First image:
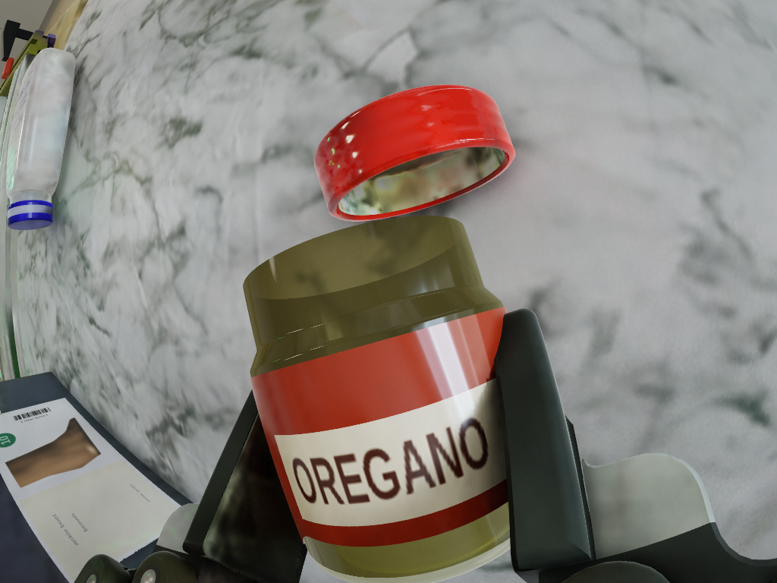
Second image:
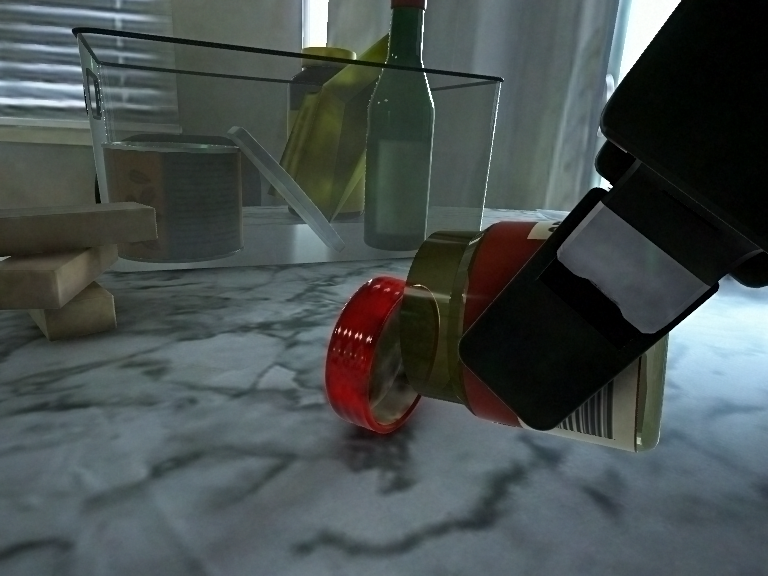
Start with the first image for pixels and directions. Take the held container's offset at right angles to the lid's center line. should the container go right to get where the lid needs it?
yes

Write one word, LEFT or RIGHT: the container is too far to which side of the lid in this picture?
LEFT

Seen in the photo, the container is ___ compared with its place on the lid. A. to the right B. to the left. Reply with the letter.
B

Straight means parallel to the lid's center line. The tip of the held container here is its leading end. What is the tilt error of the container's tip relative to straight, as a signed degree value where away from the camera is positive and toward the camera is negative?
+7°

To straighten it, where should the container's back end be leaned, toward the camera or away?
It should be leaned away from the camera.

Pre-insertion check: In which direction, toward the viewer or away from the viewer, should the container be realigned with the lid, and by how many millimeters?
Away from the viewer, 16.2 mm
